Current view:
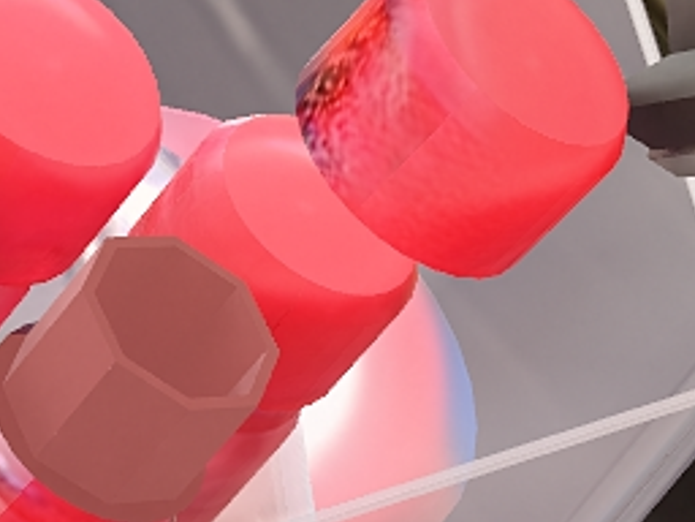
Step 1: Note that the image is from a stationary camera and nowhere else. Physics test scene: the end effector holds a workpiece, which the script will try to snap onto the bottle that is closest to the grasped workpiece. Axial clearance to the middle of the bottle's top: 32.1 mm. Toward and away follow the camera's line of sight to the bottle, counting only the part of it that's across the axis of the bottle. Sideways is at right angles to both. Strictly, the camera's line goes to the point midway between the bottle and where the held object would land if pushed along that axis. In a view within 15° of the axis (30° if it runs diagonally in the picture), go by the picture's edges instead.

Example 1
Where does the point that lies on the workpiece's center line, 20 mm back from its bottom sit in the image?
x=531, y=40
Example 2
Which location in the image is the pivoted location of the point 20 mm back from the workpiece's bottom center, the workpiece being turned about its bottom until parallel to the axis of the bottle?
x=519, y=39
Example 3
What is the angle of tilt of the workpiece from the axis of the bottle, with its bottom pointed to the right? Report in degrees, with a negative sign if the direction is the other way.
-2.8
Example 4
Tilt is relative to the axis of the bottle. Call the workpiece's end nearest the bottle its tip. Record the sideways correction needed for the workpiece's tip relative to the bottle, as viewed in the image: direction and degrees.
Right, 2.8°
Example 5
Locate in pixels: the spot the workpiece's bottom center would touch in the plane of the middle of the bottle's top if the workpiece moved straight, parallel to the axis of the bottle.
x=247, y=351
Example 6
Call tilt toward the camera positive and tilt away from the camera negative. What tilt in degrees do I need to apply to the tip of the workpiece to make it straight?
-3.6°
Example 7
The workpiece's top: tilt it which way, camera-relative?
Toward the camera.
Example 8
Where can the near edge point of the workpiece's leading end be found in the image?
x=359, y=226
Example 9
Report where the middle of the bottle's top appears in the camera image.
x=182, y=321
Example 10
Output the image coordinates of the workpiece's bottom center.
x=410, y=164
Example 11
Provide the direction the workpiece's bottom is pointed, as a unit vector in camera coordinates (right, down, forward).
[-0.60, 0.60, 0.53]
